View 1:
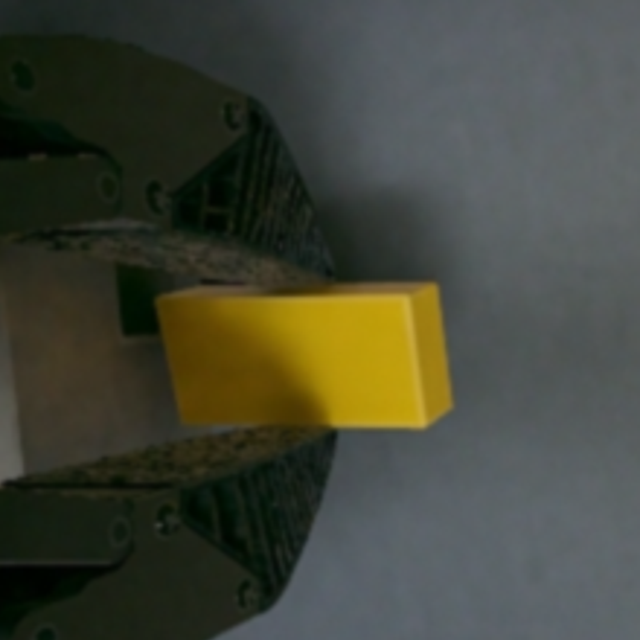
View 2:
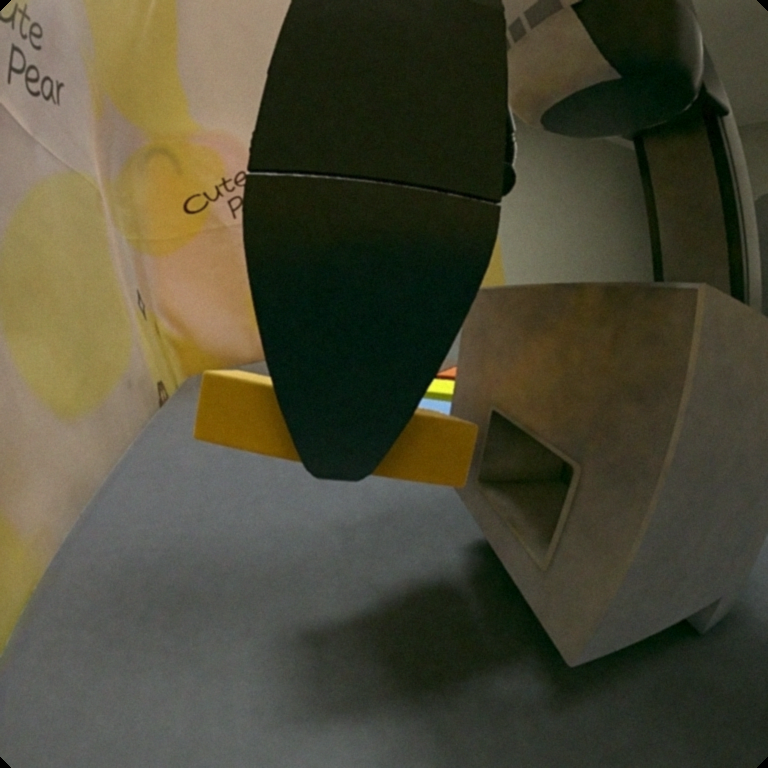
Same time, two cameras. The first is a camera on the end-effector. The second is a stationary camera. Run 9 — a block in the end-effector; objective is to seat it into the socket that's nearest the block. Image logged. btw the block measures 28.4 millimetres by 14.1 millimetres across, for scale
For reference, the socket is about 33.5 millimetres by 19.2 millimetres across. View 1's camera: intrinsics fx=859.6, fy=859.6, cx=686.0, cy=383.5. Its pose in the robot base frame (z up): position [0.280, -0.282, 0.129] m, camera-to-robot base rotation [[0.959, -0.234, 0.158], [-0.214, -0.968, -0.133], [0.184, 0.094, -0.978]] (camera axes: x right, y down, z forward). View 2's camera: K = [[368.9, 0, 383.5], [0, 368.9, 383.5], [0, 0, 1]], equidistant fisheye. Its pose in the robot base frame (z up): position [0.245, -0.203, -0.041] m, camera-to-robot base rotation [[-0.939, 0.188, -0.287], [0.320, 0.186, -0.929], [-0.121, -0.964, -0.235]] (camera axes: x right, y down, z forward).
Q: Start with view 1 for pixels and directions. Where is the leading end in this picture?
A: [189, 354]
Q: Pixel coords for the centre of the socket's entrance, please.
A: [145, 258]
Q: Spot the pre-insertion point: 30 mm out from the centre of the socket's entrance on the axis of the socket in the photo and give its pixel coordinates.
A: [279, 254]
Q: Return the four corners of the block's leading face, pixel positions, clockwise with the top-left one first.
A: [151, 297], [199, 285], [223, 405], [180, 425]
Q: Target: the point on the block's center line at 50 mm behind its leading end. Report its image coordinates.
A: [399, 354]
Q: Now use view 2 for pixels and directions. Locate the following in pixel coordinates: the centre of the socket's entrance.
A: [515, 477]
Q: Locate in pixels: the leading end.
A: [450, 444]
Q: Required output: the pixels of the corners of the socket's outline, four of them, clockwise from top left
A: [492, 408], [575, 467], [542, 564], [477, 481]
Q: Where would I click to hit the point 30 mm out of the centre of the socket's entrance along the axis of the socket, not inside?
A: [367, 475]
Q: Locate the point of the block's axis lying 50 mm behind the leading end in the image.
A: [246, 406]
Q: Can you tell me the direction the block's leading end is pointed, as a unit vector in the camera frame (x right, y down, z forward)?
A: [0.97, 0.20, 0.16]
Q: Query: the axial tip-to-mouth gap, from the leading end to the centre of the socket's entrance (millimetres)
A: 7.1 mm
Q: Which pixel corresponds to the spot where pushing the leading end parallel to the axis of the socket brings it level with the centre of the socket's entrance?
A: [477, 445]
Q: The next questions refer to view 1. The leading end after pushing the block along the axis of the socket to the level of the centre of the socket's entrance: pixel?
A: [158, 355]
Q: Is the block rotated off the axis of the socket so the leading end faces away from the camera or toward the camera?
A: away
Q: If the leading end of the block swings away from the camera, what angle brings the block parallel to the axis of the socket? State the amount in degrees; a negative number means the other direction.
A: -7
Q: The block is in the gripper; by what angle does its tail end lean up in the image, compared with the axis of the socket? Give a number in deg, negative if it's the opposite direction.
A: -1
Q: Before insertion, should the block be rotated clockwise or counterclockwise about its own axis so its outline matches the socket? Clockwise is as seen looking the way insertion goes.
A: clockwise
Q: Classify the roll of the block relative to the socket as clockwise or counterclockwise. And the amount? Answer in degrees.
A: counterclockwise, 11 degrees
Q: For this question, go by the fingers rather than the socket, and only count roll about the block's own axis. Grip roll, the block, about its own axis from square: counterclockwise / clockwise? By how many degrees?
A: counterclockwise, 14 degrees
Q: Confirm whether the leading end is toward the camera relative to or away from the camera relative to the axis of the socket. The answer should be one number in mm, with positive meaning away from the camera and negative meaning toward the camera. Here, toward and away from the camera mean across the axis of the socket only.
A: 1.4
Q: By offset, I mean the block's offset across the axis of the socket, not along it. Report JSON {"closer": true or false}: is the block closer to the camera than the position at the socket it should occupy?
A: {"closer": false}
